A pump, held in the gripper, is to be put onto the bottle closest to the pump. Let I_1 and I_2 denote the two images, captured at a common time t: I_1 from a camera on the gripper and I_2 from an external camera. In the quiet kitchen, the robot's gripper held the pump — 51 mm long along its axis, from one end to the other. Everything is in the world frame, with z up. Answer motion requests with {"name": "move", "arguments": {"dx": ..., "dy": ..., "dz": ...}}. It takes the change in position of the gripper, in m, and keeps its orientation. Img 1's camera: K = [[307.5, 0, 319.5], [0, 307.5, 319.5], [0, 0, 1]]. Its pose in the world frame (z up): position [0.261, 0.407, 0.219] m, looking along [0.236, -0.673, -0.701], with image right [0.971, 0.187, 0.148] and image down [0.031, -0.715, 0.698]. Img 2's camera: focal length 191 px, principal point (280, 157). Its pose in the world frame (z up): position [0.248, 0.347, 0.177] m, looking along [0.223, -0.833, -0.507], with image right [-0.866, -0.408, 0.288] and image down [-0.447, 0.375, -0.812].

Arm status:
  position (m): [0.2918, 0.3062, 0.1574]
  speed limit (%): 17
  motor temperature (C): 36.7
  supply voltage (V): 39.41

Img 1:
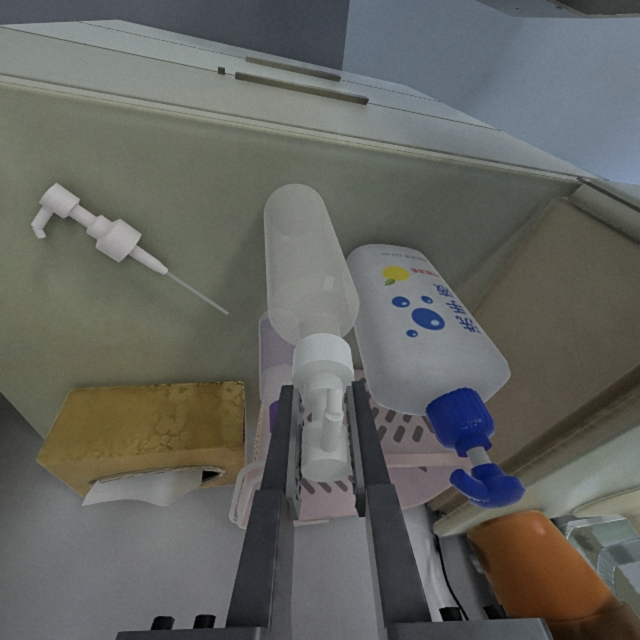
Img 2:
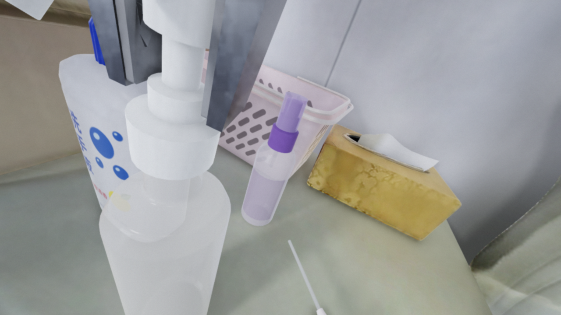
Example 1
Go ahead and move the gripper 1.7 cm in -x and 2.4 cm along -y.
{"name": "move", "arguments": {"dx": -0.0170, "dy": -0.0240, "dz": 0.0000}}

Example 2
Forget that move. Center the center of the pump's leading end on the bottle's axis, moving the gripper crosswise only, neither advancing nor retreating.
{"name": "move", "arguments": {"dx": 0.0002, "dy": 0.0004, "dz": 0.0000}}
